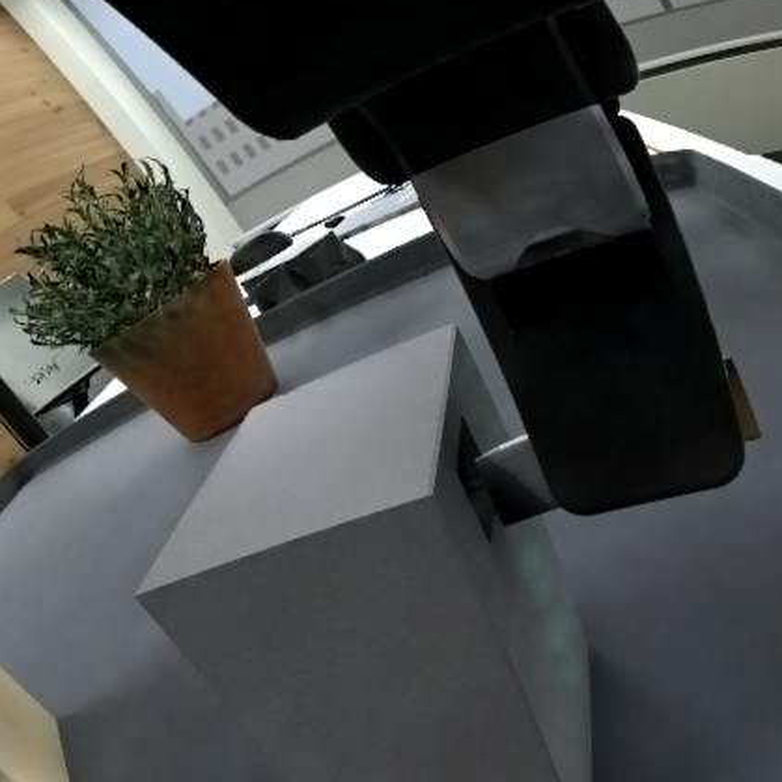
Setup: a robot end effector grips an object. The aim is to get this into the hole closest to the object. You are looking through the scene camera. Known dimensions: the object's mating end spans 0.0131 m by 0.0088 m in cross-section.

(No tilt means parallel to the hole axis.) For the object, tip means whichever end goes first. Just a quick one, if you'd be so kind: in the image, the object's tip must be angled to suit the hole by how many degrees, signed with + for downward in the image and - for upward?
-5°
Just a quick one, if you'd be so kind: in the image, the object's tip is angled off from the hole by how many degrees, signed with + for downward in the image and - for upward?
+5°
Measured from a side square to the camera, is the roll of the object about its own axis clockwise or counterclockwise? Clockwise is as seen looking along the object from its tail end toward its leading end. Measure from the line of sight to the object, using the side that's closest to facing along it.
counterclockwise
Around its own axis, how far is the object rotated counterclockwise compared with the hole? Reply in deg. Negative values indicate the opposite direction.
-23
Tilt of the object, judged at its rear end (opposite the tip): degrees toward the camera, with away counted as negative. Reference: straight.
5°
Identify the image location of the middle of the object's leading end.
(501, 484)
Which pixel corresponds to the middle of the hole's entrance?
(476, 477)
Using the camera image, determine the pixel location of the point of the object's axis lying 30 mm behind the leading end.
(727, 400)
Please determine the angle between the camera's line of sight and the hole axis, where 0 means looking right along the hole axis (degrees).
77 deg
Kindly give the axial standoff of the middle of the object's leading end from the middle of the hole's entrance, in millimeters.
2.7 mm
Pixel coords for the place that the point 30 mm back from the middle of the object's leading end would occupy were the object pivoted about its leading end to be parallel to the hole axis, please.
(732, 422)
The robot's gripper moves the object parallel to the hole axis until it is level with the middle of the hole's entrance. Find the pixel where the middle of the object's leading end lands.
(482, 490)
